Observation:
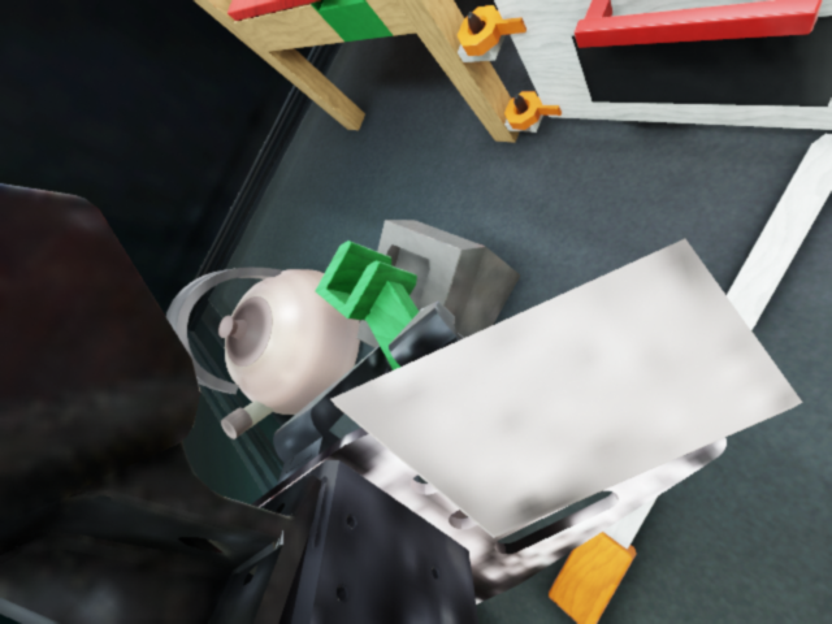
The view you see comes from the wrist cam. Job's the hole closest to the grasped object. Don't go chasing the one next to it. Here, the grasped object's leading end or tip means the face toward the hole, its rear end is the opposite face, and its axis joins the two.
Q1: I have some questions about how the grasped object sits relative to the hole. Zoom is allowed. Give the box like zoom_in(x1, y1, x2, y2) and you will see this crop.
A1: zoom_in(320, 210, 490, 380)
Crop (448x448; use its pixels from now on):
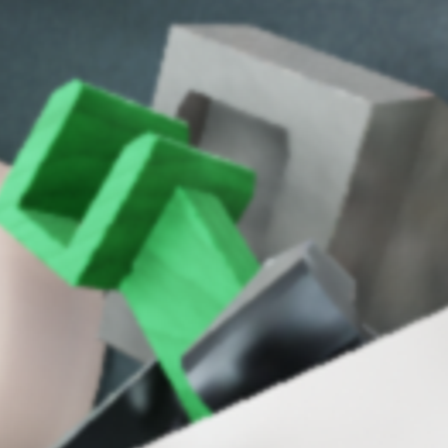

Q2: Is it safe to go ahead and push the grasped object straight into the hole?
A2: Not yet. Swing the grasped object's rear end 14° down in the image and 7° farther from the camera, pivoting on its leading end. Roll it 10° counterclockwise, as seen from its rear end. Move the grasped object 3 mm up in the image. Then slide it straight in.

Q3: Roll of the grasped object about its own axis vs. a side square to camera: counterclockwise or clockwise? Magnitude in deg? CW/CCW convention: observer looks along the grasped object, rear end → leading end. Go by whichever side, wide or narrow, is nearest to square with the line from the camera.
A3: 20° clockwise

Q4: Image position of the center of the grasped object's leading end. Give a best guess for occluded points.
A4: (186, 209)

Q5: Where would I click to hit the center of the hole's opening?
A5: (217, 184)

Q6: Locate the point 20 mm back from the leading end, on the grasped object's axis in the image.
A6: (132, 195)

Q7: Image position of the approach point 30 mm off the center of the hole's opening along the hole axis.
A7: (134, 203)

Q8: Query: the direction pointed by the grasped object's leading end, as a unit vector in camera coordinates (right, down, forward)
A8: [0.45, 0.08, 0.89]

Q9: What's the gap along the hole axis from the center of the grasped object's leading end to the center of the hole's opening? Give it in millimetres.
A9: 15 mm

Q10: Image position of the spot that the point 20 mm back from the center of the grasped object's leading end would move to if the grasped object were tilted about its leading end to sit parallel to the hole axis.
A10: (126, 223)

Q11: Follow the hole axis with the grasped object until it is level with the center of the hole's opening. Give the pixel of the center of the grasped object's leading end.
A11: (225, 199)

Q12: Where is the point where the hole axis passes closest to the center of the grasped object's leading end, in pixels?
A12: (177, 193)
